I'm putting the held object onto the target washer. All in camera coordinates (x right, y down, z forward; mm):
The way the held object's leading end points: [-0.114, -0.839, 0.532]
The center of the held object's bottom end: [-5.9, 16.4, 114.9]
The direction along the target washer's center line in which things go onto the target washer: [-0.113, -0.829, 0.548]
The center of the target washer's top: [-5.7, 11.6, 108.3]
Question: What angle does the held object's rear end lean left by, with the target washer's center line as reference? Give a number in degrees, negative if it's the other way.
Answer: 0
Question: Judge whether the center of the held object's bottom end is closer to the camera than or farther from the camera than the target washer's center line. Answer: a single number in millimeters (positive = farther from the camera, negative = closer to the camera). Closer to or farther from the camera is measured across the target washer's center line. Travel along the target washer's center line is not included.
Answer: 8.1
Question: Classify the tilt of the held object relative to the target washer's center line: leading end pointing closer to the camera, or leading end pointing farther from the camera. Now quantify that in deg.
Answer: closer, 1°
